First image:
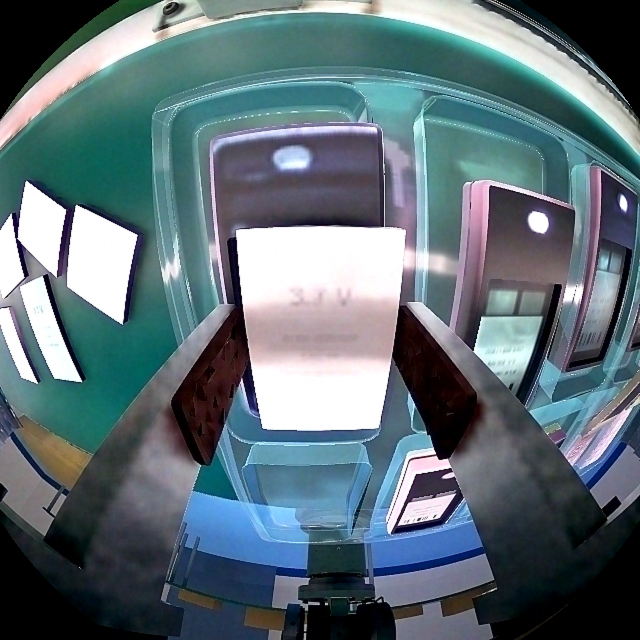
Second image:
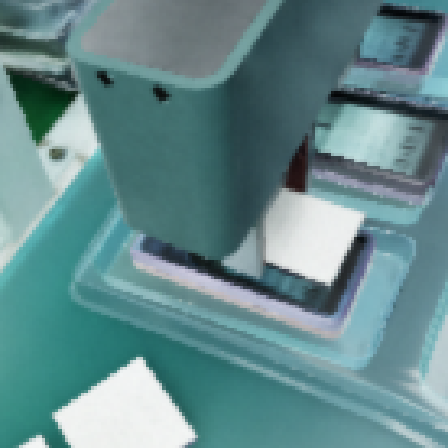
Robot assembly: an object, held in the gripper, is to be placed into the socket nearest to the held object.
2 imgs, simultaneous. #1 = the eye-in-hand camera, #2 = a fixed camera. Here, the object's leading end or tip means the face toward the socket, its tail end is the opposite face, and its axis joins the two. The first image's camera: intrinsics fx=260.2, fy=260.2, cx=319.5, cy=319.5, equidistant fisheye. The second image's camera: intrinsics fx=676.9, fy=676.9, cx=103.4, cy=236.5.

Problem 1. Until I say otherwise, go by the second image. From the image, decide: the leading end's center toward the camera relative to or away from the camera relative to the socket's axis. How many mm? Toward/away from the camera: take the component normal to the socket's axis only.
away, 7.0 mm
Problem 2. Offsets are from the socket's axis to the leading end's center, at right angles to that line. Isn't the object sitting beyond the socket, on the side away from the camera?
Yes
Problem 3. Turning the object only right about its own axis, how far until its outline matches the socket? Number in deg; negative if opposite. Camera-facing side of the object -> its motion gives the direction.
+2
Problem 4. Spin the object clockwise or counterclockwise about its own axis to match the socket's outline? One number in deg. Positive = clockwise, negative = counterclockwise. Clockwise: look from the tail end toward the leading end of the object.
-2
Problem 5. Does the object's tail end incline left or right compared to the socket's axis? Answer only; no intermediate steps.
right
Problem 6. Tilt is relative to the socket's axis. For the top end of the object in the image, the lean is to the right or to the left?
right
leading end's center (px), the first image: [320, 342]
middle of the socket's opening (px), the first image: [302, 338]
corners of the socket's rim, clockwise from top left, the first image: [225, 237], [371, 229], [363, 413], [256, 412]
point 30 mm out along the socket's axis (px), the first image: [292, 397]
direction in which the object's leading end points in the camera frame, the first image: [-0.01, -0.41, 0.91]
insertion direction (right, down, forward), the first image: [0.03, -0.40, 0.92]
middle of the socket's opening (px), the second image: [277, 251]
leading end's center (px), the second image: [276, 229]
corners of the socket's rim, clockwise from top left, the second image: [228, 196], [368, 237], [334, 316], [191, 265]
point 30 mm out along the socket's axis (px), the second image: [276, 214]
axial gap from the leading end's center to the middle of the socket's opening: 8.7 mm
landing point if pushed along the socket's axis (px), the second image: [276, 239]
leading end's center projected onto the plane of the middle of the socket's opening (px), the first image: [321, 329]
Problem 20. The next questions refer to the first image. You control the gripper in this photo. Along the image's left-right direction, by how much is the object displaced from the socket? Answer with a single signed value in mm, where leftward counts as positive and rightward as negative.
-5.7 mm
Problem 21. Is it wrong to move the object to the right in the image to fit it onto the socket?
Yes
